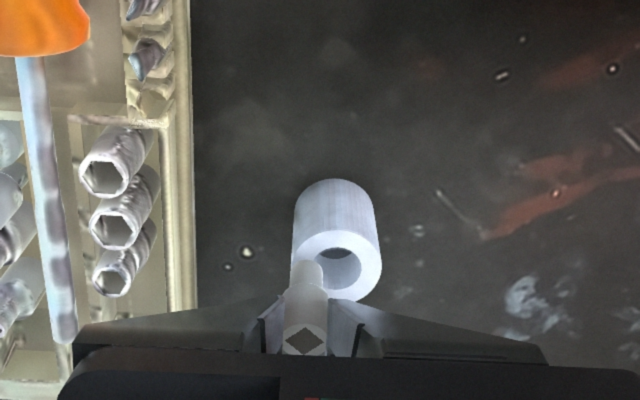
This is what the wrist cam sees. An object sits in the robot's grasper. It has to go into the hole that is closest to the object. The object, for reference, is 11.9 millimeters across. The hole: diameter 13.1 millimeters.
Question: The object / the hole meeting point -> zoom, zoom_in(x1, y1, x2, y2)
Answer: zoom_in(210, 190, 420, 400)
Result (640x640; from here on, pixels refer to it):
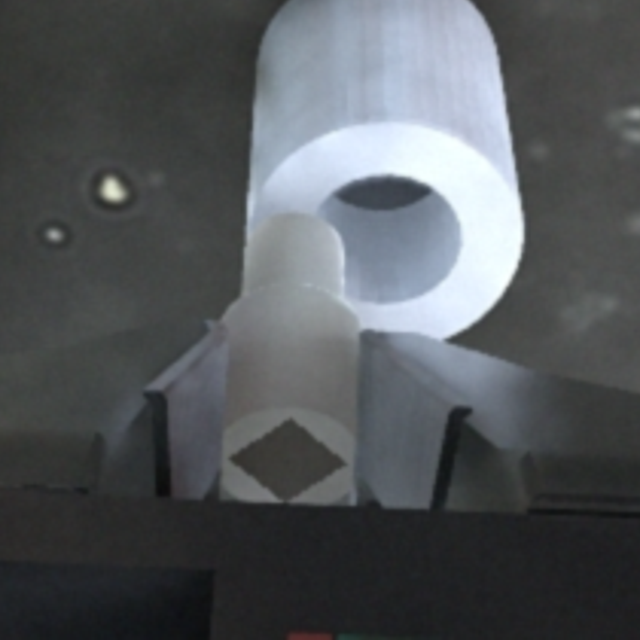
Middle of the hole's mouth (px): (384, 240)
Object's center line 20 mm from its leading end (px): (289, 414)
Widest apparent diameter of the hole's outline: 154 px
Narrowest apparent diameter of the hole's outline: 129 px
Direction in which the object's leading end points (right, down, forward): [0.00, -0.56, 0.83]
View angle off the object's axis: 40 degrees

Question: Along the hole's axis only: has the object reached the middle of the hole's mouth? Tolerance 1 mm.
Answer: Yes
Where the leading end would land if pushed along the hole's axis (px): (294, 244)

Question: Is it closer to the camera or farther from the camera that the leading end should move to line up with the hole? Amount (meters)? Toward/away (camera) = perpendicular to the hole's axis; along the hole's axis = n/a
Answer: 0.000 m

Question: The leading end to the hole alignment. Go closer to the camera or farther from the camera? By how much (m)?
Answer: 0.000 m

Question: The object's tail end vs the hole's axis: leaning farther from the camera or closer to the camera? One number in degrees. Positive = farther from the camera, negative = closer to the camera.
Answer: 6

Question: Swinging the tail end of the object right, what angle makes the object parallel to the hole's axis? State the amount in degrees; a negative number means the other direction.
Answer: 0
